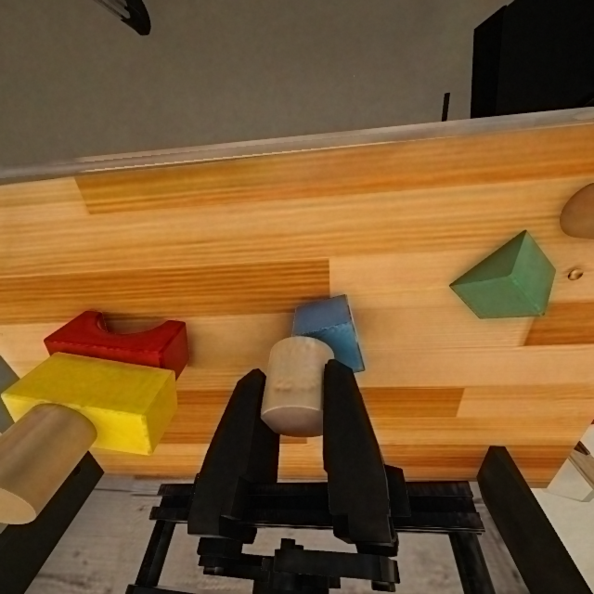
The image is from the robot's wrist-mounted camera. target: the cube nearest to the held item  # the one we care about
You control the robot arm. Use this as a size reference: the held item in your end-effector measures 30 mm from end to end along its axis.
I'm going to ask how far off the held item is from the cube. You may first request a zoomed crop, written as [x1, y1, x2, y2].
[130, 250, 380, 500]
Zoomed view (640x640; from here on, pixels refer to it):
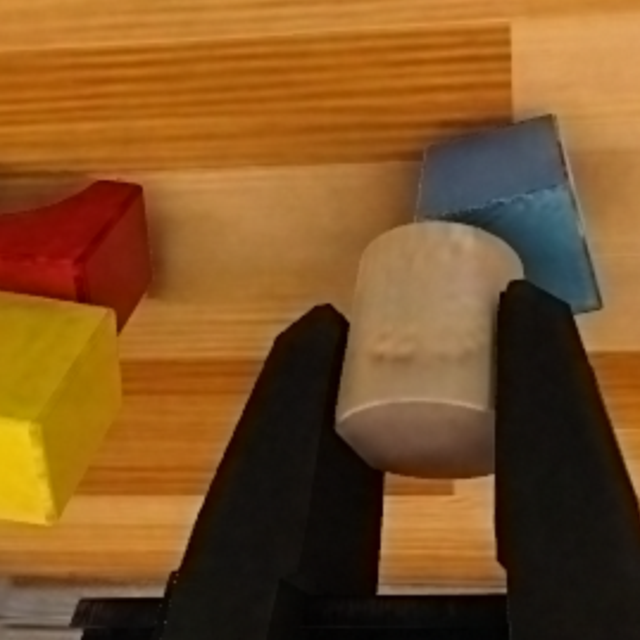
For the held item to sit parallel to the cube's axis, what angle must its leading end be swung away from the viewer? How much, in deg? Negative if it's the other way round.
15.0
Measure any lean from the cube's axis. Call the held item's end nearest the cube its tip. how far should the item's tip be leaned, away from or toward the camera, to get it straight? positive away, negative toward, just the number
+15.0°
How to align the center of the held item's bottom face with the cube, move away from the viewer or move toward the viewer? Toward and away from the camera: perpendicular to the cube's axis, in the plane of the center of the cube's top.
Away
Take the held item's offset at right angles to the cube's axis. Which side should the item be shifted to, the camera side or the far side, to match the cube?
The far side, 3.5 mm.
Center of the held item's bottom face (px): (441, 270)
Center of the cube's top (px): (511, 267)
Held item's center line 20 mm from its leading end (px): (435, 376)
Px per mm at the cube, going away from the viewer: 4.2
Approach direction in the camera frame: [0.06, -0.47, 0.88]
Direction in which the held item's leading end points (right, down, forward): [0.06, -0.68, 0.73]
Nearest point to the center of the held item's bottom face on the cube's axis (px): (513, 285)
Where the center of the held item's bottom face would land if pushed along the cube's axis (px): (442, 252)
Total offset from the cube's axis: 13.4 mm
